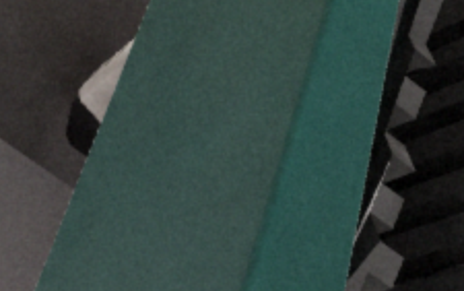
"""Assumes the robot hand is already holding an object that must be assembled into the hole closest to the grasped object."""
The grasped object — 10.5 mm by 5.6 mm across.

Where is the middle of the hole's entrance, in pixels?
(114, 146)
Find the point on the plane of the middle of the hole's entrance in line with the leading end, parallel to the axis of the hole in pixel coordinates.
(108, 130)
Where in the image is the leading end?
(118, 123)
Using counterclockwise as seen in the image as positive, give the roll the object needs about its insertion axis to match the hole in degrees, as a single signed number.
20
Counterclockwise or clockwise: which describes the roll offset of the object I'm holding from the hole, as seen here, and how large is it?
Clockwise, 20°.
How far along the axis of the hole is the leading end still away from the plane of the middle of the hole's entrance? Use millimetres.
1.5 mm
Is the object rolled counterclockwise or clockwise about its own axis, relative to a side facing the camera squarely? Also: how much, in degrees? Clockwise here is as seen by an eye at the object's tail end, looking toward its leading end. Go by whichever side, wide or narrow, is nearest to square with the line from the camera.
9 degrees counterclockwise
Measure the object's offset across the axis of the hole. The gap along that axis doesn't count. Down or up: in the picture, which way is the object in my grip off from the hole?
up
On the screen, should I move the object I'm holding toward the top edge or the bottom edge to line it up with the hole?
bottom
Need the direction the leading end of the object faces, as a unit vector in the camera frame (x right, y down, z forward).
[-0.65, 0.55, 0.52]
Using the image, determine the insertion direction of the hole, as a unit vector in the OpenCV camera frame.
[-0.65, 0.48, 0.59]
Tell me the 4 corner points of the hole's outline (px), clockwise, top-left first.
(75, 89), (162, 152), (154, 203), (63, 140)
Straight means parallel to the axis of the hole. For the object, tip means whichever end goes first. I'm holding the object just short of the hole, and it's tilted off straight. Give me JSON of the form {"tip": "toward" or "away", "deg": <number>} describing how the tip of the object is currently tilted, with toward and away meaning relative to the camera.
{"tip": "toward", "deg": 5}
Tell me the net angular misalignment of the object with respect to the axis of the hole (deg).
6
